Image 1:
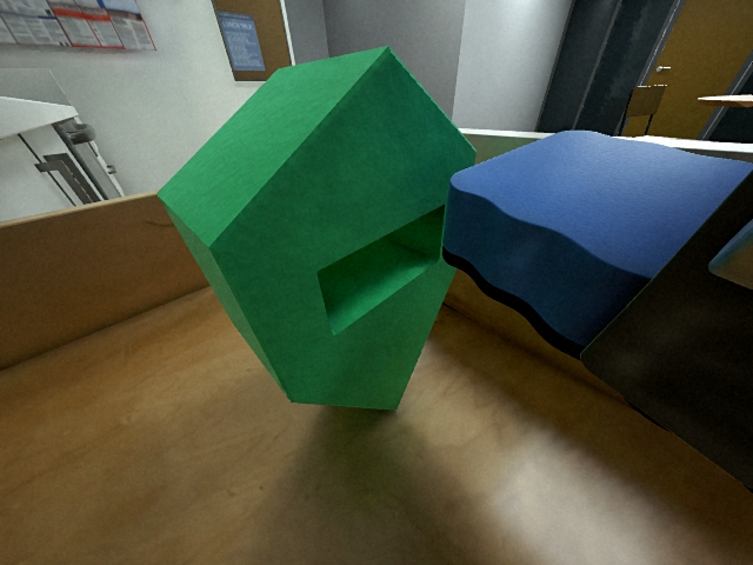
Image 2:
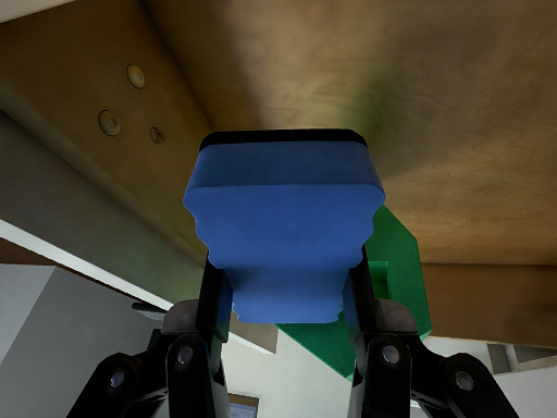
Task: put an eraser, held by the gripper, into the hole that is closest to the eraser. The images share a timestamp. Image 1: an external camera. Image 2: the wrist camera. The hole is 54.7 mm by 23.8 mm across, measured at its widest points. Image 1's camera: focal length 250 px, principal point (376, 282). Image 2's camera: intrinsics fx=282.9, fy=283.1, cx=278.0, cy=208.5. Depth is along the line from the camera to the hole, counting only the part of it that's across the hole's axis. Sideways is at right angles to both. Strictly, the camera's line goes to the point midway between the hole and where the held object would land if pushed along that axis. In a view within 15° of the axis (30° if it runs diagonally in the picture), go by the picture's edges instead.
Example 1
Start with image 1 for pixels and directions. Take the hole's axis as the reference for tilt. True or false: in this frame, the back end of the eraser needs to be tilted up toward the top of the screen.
True

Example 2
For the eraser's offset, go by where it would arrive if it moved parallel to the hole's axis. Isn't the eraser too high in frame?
Yes

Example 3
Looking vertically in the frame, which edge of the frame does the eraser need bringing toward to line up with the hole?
The bottom edge

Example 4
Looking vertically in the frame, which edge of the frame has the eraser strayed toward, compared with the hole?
The top edge

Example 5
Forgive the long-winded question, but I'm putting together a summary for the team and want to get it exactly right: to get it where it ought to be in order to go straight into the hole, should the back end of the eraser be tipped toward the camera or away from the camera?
Away

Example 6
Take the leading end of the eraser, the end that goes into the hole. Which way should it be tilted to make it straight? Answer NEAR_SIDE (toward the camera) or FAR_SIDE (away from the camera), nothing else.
NEAR_SIDE

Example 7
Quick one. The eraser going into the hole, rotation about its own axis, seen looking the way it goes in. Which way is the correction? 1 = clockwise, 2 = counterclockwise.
1

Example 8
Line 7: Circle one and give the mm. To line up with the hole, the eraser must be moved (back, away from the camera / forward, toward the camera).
Forward, toward the camera, 15.8 mm
